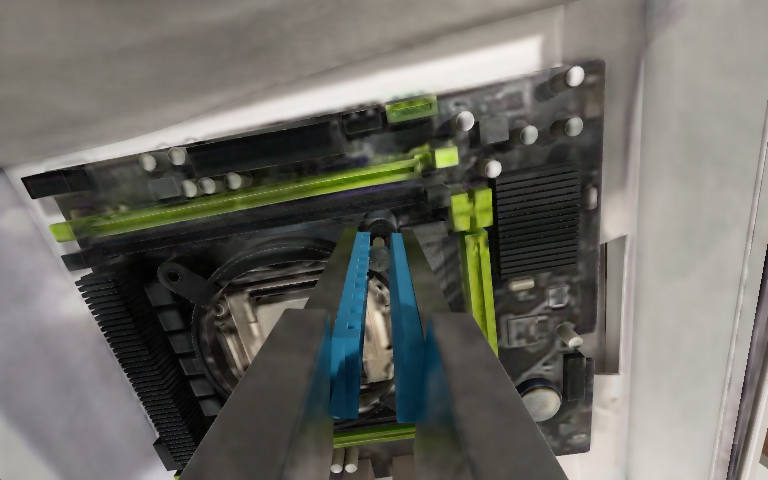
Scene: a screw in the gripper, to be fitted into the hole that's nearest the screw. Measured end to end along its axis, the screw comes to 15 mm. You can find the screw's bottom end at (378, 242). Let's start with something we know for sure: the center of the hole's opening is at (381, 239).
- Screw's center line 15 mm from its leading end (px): (378, 260)
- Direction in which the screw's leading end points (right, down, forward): [-0.01, -0.37, 0.93]
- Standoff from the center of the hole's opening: 1.0 mm
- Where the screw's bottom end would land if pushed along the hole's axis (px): (378, 241)
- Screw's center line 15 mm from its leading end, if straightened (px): (377, 257)
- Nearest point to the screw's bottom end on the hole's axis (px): (381, 240)
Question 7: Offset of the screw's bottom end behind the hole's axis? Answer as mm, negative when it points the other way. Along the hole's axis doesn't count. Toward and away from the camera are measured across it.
0.6
